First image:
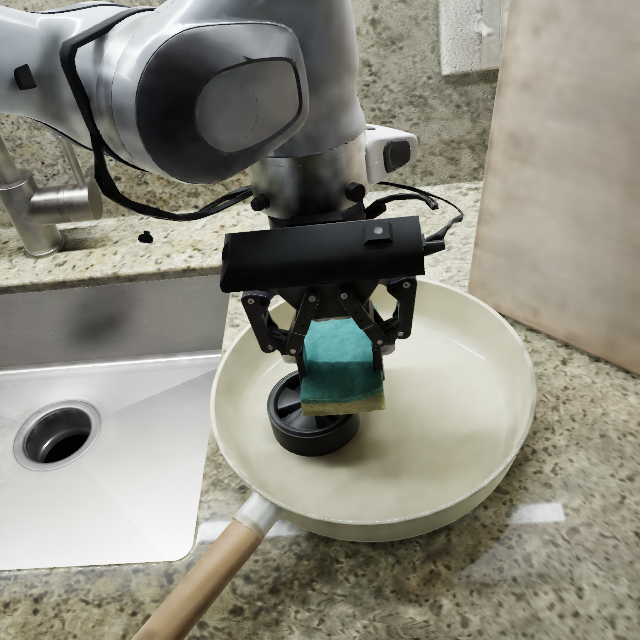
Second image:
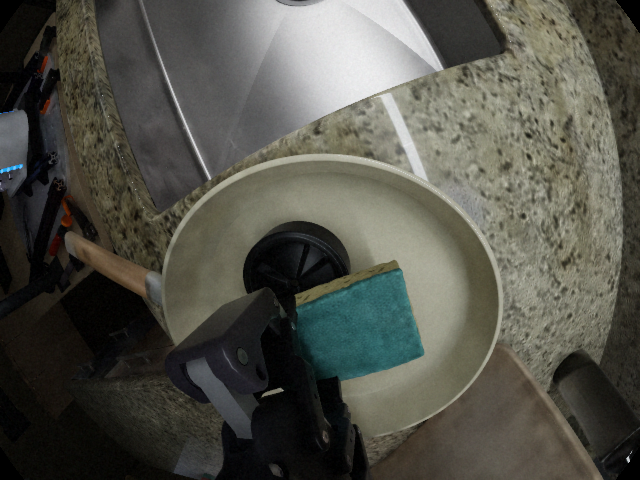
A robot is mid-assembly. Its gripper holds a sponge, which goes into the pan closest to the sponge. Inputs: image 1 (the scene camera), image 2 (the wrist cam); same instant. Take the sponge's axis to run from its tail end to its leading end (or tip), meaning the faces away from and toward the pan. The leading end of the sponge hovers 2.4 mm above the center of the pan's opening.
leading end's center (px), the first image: (343, 364)
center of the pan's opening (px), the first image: (368, 379)
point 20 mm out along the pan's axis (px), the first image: (367, 363)
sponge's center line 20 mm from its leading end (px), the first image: (340, 349)
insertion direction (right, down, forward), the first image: [0.13, 0.72, 0.68]
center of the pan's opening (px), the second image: (322, 353)
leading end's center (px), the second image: (330, 328)
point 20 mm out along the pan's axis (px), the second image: (319, 372)
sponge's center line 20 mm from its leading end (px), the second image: (328, 347)
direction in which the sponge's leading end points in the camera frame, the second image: [0.12, -0.31, 0.94]
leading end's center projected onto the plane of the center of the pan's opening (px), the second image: (331, 326)
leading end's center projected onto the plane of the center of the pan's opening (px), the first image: (343, 366)
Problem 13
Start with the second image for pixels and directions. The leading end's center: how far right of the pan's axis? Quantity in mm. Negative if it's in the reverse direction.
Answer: 3
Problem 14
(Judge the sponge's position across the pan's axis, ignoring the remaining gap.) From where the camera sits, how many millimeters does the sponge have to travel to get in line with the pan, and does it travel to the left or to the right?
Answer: 3 mm, to the left
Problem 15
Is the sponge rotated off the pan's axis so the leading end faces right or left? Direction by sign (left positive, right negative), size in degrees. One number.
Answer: 0
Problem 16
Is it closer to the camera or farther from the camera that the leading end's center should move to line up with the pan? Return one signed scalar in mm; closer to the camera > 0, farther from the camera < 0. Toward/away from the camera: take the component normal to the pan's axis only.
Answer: -28
